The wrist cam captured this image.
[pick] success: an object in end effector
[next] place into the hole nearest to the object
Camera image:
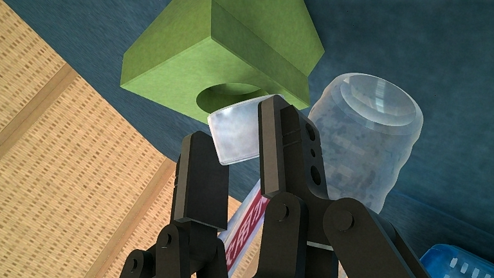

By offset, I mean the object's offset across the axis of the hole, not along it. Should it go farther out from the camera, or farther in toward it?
Farther out from the camera, 13.9 mm.
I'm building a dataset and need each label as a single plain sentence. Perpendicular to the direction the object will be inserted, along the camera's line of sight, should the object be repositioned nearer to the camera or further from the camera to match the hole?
It should be repositioned further from the camera.
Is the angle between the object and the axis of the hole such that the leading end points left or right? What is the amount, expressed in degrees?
left, 15°
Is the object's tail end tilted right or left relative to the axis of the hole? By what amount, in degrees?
right, 15°
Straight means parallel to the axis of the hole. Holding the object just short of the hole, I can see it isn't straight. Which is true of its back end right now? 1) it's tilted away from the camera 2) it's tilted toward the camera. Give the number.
1
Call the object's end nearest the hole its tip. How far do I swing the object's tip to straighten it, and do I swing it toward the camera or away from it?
20°, away from the camera
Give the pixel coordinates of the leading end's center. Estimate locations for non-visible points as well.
[244, 105]
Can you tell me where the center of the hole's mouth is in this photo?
[233, 101]
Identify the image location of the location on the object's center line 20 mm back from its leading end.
[258, 151]
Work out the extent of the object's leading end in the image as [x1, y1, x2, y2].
[206, 92, 283, 116]
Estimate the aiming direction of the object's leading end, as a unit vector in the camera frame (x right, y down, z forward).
[-0.28, -0.96, 0.02]
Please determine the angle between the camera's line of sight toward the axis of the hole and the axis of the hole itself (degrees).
63°
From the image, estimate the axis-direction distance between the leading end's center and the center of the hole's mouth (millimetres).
8.7 mm
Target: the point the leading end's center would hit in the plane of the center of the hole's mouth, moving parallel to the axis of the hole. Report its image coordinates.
[244, 86]
